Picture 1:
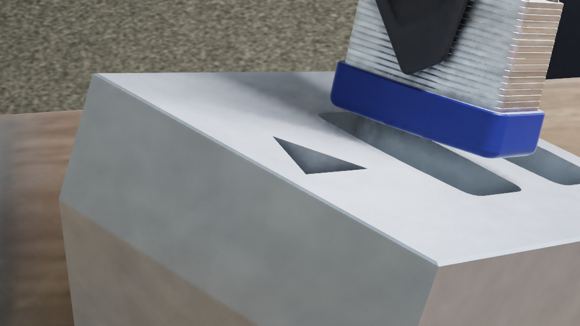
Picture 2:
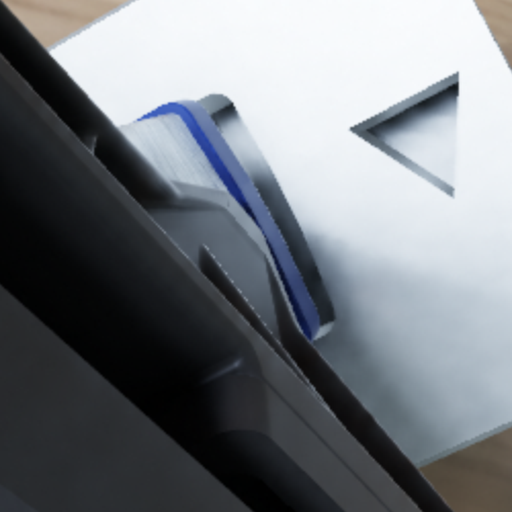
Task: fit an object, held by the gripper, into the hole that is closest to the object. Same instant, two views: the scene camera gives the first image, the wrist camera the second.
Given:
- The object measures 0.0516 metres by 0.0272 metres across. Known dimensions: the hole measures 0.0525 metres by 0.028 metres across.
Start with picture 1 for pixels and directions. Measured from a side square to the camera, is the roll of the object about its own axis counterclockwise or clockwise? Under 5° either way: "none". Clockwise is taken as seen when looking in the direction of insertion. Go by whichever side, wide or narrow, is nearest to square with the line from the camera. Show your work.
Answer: Across its leading end, its midline runs from (350, 103) to (515, 159)
Square to the camera, that would run from (331, 107) to (528, 152)
So it's rolled about 31° clockwise
Answer: clockwise
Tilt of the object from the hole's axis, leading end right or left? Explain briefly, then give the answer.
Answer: Leading end at (429, 130)
10 mm back along its center line: (438, 92)
If it were straight, that would be at (442, 93)
The difference has a component of 3.8 px left
At about 3.96 px/mm, that's 3.8 / 3.96 = 1.0 mm
Its tail end leans asin(1.0 / 10) = 6° that way, so its leading end points right
Answer: right
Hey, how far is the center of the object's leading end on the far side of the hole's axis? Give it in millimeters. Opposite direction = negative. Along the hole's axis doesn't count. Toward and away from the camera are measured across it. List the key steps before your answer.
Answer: Picture 1: leading end at (429, 130), hole at (418, 151)
Picture 2: leading end at (209, 238), hole at (226, 232)
Let g be the gap along the axis, d the offset away from picture 1's camera, and s the offset to the right in picture 1
s ≈ 1.0 mm
In picture 1 it looks 6.0 mm out along the axis: 0.97 g + 0.25 d = 6.0
In picture 2 it looks 0.1 mm across the axis (down is positive): 0.65 d - 0.76 s = 0.1
Solving: g = 5.8 mm, d = 1.3 mm
Answer: 1.3
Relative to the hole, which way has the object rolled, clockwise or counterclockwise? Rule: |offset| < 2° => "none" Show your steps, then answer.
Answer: Across its leading end, its midline runs from (350, 103) to (515, 159)
Matched to the hole, that would run from (351, 103) to (514, 159)
So it's rolled about 1° counterclockwise
Answer: none
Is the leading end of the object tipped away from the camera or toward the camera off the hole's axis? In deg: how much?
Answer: toward, 4°
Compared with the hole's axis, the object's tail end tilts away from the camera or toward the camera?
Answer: away
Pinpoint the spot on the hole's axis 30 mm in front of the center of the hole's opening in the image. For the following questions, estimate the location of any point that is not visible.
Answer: (455, 41)
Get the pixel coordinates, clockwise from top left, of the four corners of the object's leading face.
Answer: (320, 104), (378, 102), (541, 156), (487, 162)
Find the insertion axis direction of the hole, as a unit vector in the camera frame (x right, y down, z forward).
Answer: [-0.29, 0.92, 0.28]
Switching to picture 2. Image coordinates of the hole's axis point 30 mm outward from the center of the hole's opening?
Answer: (171, 249)
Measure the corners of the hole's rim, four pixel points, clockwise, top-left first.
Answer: (112, 146), (229, 82), (348, 323), (224, 383)
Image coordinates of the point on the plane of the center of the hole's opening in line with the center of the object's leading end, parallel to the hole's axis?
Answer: (219, 235)
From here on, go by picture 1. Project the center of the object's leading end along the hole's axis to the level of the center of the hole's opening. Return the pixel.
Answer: (422, 151)
